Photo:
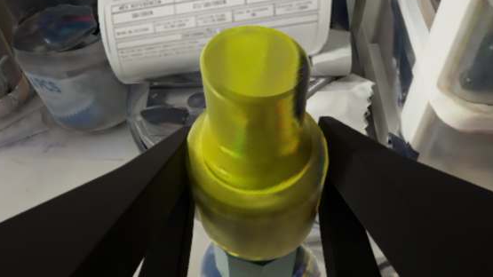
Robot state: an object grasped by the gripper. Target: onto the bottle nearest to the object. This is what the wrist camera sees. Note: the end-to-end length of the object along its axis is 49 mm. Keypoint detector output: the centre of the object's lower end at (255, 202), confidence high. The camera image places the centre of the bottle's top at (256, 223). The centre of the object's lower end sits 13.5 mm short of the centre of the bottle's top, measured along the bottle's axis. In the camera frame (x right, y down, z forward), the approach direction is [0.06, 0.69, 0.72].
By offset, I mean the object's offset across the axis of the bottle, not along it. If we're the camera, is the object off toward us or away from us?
toward us
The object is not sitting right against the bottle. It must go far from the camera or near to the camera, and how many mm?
Far from the camera, by 2.2 mm.
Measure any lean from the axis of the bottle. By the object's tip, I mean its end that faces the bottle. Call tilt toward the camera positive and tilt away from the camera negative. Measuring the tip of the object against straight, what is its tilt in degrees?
-7°
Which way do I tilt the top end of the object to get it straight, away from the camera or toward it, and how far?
Away from the camera, 7 degrees
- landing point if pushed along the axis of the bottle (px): (255, 231)
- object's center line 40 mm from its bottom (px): (254, 96)
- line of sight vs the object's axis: 26 deg
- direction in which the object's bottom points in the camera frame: [0.07, 0.59, 0.80]
